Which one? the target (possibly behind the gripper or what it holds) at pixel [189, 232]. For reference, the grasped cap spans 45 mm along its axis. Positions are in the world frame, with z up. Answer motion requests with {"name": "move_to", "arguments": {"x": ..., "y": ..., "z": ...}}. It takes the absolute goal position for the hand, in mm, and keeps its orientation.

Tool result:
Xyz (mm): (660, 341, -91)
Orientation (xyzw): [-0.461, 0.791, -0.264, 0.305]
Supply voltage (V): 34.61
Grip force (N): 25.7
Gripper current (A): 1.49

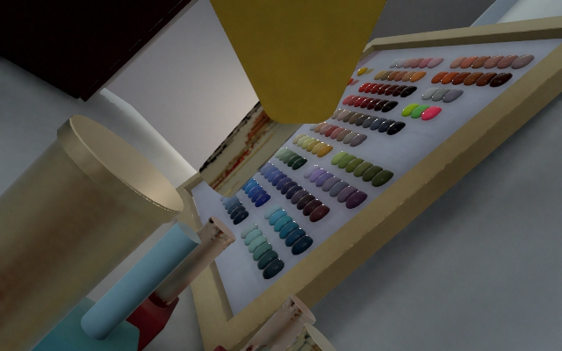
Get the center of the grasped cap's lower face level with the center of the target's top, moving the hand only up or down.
{"name": "move_to", "arguments": {"x": 660, "y": 341, "z": -107}}
